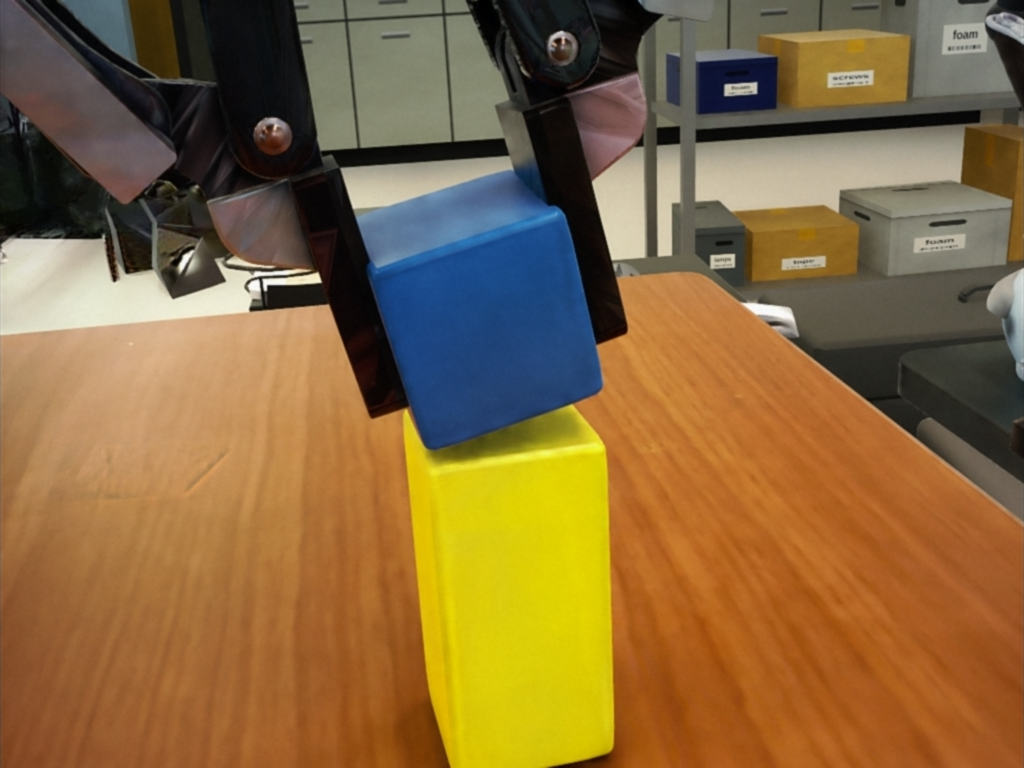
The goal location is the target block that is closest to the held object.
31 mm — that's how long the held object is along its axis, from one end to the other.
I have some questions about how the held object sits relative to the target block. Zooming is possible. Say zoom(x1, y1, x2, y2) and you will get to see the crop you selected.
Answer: zoom(320, 140, 690, 510)
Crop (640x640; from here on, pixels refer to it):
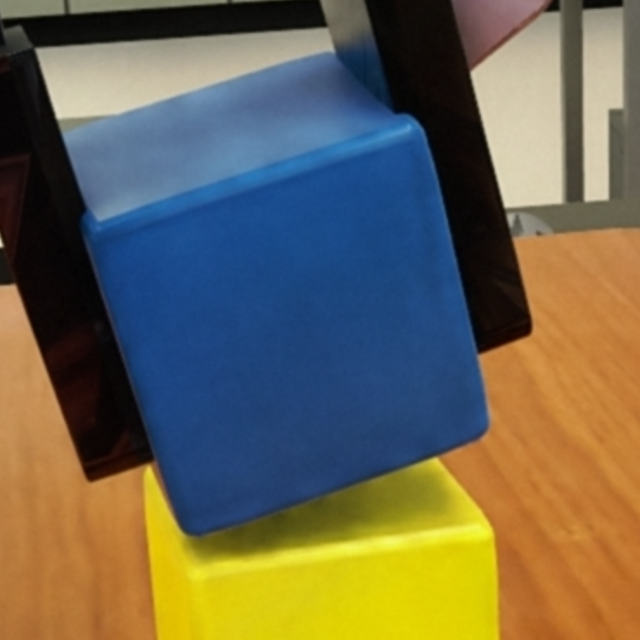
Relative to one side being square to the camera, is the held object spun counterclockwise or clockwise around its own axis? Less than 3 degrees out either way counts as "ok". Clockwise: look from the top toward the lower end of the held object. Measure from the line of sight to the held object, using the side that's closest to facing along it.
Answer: Counterclockwise
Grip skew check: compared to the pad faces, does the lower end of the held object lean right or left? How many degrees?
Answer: 0 degrees
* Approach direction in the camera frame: [0.05, 0.94, 0.34]
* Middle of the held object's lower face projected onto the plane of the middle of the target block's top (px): (308, 489)
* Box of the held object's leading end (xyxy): [128, 326, 503, 551]
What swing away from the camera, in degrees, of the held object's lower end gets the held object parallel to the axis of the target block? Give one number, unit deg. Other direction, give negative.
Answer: -6
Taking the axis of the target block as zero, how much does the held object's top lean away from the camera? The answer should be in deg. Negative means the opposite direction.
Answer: -6
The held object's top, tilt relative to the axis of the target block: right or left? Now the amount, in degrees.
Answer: Left, 11 degrees
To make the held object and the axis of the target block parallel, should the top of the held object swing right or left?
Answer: Right
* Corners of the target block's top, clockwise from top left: (139, 456), (414, 419), (500, 523), (184, 569)
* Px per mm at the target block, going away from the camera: 3.9
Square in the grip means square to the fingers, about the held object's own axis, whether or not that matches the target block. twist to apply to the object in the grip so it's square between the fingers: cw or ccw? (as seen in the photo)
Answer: cw
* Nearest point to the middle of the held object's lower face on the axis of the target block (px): (305, 427)
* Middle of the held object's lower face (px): (304, 429)
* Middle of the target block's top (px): (309, 488)
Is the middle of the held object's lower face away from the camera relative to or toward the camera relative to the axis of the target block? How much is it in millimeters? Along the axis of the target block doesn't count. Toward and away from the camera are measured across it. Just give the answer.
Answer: Toward, 0.5 mm
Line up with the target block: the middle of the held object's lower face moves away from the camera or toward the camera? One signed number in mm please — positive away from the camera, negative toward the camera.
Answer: 0.5
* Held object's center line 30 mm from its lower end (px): (223, 136)
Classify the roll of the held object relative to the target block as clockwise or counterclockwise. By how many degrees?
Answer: Counterclockwise, 1 degree
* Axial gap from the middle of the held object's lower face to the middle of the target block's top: 6.2 mm
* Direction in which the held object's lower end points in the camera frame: [0.23, 0.87, 0.44]
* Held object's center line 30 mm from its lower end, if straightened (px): (285, 117)
